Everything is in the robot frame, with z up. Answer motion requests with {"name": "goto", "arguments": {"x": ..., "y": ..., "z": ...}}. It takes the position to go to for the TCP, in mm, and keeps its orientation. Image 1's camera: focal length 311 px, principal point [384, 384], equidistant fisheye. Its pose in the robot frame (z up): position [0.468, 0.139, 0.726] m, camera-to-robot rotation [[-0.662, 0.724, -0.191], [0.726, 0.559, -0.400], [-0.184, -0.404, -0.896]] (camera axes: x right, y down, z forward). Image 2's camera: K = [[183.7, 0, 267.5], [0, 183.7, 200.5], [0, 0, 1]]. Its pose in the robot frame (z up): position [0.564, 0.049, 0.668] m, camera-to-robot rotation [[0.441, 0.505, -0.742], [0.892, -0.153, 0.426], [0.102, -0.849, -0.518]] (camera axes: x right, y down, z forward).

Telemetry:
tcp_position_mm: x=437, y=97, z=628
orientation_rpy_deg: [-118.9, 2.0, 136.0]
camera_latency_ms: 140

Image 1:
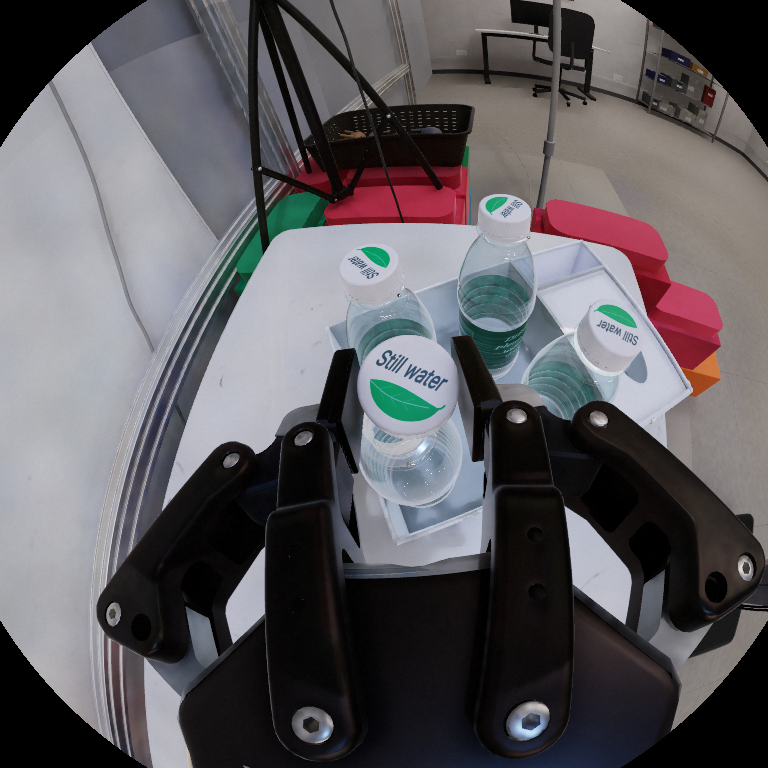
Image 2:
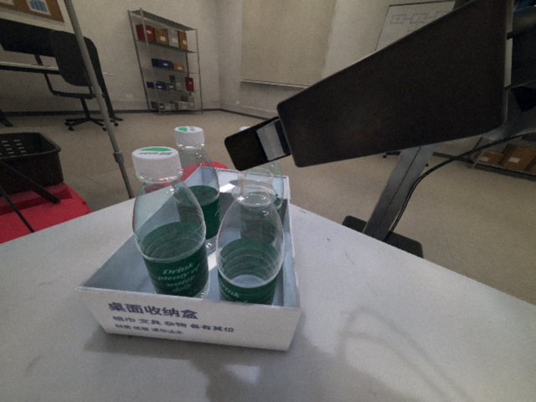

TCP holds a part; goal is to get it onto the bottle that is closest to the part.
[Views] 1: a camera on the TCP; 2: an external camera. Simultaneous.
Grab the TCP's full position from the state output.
x=437, y=97, z=628
